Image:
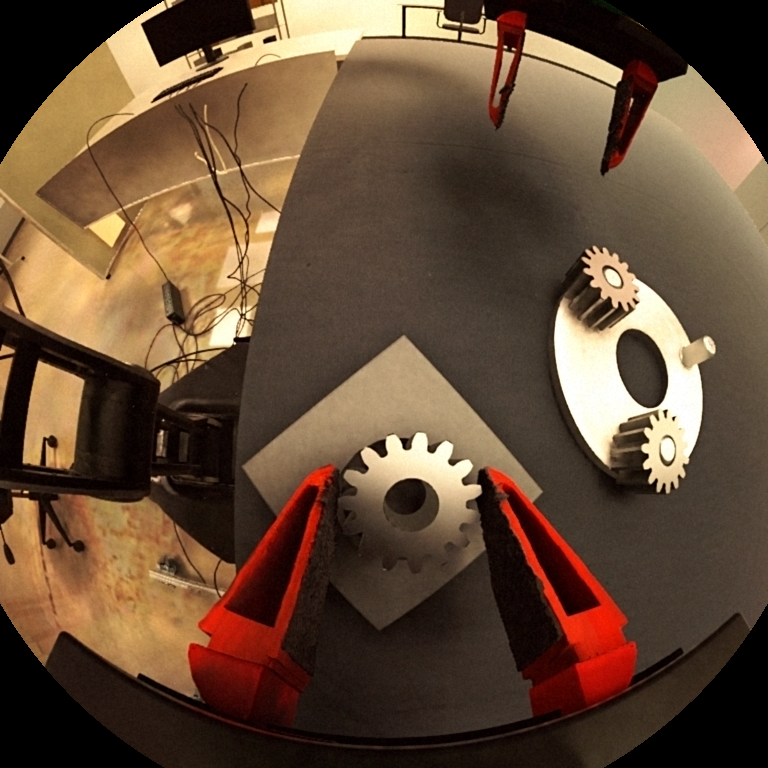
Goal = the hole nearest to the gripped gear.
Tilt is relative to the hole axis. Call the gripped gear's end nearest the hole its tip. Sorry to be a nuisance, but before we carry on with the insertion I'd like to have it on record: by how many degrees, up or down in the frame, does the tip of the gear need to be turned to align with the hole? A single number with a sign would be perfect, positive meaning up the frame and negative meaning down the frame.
-1.8°
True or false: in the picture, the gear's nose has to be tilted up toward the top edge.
False
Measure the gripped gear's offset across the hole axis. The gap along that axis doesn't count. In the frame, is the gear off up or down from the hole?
up
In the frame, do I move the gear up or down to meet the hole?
down
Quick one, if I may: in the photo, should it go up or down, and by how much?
Down, 2.4 mm
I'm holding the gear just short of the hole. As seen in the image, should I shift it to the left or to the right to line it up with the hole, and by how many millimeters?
To the left, 2.5 mm
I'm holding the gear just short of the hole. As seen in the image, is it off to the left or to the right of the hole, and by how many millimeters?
To the right, 2.5 mm
